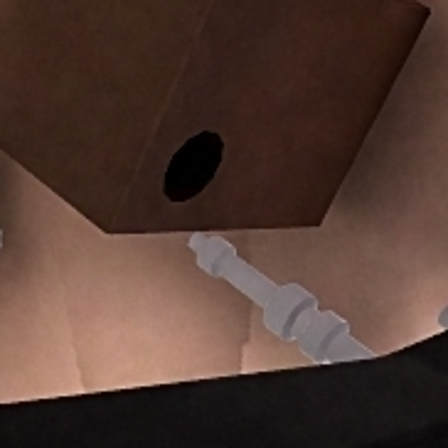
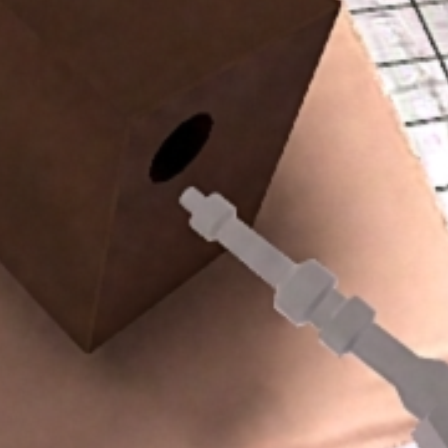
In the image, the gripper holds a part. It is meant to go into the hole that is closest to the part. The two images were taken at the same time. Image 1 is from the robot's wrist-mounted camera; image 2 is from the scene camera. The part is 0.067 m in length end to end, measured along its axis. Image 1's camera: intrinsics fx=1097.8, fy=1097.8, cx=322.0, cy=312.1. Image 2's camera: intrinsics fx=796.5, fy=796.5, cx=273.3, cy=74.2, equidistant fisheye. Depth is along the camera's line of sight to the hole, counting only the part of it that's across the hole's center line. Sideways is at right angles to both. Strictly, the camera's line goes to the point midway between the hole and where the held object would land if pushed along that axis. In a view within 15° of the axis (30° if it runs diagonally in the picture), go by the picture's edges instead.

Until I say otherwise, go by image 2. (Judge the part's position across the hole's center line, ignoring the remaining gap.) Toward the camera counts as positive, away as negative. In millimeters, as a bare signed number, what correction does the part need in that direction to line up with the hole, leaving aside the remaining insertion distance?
-6.1
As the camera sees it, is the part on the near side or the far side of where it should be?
the near side
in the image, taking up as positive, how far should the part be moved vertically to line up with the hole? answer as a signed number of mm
+3.4 mm
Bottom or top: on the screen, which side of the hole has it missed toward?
bottom
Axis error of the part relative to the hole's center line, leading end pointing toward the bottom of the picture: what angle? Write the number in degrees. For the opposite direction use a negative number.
2
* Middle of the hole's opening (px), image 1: (193, 167)
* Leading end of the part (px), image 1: (194, 240)
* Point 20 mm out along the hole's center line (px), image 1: (312, 254)
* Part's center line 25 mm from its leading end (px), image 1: (348, 355)
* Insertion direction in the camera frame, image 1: [-0.74, -0.56, 0.38]
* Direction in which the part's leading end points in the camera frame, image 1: [-0.74, -0.54, 0.40]
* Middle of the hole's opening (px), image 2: (181, 148)
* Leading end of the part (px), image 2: (186, 195)
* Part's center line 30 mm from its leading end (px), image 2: (419, 381)
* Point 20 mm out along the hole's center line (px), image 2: (315, 262)
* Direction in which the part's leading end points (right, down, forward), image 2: [-0.76, -0.55, 0.35]
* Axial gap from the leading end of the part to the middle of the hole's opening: 6.4 mm
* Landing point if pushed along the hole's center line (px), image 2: (144, 157)
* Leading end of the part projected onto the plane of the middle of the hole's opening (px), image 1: (158, 212)
